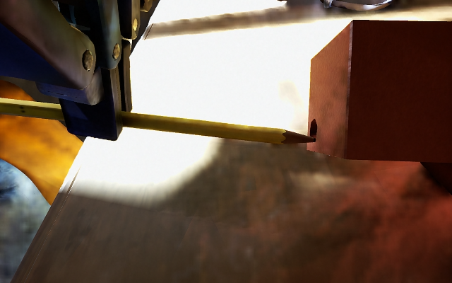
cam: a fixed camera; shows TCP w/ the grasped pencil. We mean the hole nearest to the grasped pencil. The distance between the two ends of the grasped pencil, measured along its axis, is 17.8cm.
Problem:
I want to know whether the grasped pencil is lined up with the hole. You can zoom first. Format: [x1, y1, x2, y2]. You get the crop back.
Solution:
[240, 80, 340, 180]
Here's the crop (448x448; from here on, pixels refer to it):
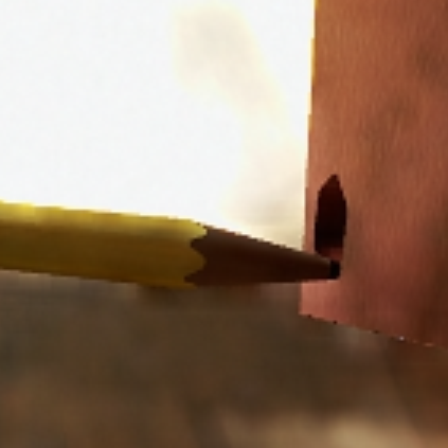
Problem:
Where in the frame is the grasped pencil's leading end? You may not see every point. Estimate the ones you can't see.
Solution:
(341, 271)
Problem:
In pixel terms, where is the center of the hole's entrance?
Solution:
(329, 226)
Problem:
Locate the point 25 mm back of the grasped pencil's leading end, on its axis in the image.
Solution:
(106, 245)
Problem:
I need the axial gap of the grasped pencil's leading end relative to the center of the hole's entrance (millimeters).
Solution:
1 mm
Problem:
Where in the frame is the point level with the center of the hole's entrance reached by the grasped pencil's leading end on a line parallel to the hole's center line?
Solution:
(353, 271)
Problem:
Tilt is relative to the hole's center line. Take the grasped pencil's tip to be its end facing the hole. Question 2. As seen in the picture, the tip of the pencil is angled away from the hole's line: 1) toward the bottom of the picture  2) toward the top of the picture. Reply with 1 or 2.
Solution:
1
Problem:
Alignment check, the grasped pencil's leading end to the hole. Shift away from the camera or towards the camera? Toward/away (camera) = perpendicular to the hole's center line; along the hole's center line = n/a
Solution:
away
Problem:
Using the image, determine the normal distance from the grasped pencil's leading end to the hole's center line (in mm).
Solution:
10 mm
